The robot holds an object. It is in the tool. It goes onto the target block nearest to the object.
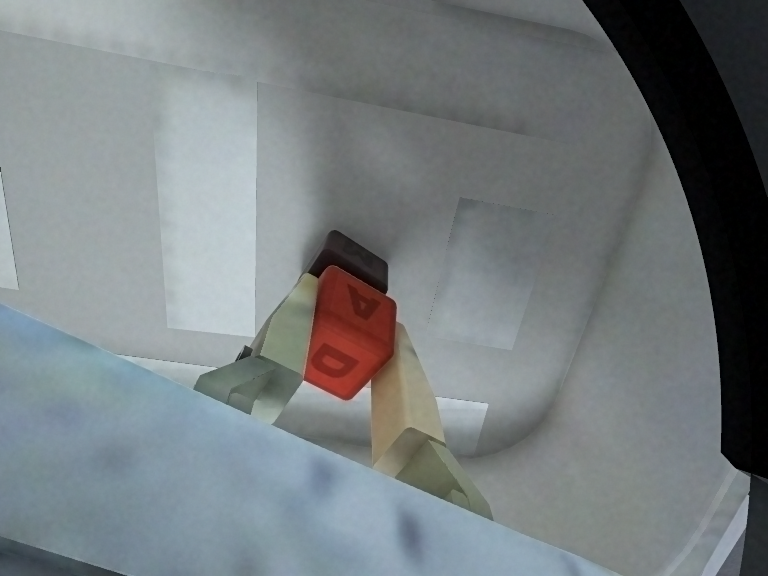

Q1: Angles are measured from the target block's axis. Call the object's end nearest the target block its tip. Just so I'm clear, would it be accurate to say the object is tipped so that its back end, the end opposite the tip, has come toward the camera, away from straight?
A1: No

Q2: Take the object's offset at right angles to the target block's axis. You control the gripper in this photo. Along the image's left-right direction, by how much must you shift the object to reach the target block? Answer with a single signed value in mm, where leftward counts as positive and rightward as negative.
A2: +4 mm

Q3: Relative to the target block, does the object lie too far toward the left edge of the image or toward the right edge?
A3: It lies too far toward the right edge.
